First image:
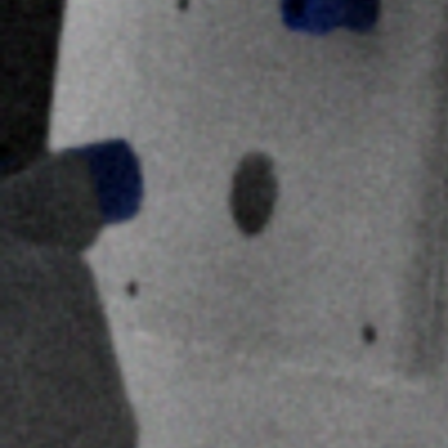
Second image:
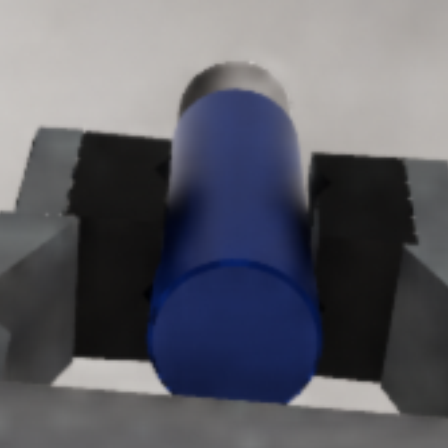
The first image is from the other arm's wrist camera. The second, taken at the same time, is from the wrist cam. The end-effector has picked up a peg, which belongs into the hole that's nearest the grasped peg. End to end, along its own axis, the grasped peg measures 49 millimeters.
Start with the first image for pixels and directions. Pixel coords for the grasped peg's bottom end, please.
[123, 179]
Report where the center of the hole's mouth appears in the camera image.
[252, 192]
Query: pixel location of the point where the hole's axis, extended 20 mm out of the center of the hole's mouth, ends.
[182, 184]
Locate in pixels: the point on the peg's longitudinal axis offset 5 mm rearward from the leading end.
[104, 183]
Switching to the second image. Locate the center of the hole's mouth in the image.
[235, 117]
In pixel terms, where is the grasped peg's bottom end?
[235, 148]
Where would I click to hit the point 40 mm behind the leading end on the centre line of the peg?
[235, 296]
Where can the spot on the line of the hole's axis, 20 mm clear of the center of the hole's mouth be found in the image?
[236, 132]
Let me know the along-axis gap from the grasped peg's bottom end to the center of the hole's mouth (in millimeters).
35.8 mm
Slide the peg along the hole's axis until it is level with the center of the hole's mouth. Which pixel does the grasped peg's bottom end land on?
[233, 118]
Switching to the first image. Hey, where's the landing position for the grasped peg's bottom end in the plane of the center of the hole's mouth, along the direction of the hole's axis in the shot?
[252, 193]
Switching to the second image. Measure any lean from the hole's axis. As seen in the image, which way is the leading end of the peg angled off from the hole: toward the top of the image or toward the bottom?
top
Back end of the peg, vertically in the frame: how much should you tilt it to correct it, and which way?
14°, up
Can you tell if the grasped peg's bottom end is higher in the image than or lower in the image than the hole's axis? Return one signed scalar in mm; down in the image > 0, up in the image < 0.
0.1
